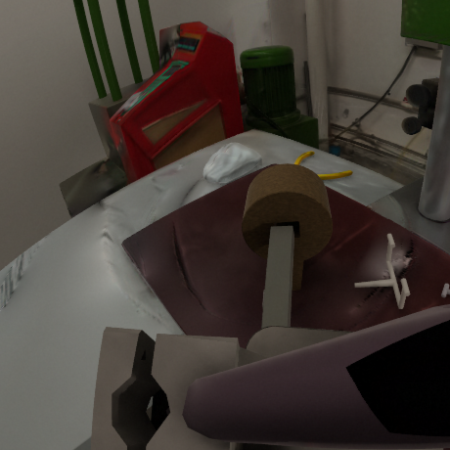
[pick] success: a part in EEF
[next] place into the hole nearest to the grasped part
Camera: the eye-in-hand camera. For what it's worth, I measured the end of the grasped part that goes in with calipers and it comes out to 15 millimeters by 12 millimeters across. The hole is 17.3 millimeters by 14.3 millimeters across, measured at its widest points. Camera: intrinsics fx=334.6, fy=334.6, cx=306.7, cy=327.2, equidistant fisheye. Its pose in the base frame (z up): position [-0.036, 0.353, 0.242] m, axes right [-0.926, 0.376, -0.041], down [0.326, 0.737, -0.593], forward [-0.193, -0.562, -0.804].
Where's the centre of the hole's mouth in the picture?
[287, 230]
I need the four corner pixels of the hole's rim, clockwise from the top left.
[273, 222], [299, 221], [300, 237], [275, 239]
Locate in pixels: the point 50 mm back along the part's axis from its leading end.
[278, 296]
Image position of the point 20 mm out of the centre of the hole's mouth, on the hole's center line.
[287, 248]
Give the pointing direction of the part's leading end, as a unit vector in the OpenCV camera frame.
[0.02, -0.93, 0.38]
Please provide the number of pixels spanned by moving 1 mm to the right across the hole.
1.4
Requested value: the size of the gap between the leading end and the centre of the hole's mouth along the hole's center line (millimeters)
5 mm
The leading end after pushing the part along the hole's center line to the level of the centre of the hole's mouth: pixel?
[282, 226]
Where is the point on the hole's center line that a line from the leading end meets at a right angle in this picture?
[287, 234]
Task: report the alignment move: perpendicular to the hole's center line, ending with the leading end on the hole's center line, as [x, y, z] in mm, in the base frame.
[-2.6, 0.9, -3.4]
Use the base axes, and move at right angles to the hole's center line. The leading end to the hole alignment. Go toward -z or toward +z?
-z
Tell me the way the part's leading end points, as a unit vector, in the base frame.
[-0.39, -0.89, 0.24]
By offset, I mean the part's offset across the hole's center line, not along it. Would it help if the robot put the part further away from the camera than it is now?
Yes
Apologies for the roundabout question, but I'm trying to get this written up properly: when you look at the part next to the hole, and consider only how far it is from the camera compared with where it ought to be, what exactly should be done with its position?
Move it farther from the camera
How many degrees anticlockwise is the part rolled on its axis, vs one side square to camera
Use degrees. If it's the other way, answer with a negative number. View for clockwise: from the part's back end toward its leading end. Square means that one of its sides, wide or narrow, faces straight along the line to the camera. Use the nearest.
10
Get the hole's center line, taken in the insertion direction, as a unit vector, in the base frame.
[-0.33, -0.94, 0.00]
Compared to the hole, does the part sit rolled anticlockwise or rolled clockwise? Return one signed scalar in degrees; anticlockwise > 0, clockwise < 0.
2
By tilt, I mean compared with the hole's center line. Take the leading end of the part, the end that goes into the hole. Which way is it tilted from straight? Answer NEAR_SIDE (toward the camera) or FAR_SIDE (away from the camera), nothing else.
NEAR_SIDE
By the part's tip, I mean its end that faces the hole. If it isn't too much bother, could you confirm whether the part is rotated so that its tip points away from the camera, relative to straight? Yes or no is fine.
No
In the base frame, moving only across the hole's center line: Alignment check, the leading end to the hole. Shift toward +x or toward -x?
-x
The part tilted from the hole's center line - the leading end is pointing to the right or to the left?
Right
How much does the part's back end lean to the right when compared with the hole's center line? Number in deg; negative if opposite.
-3
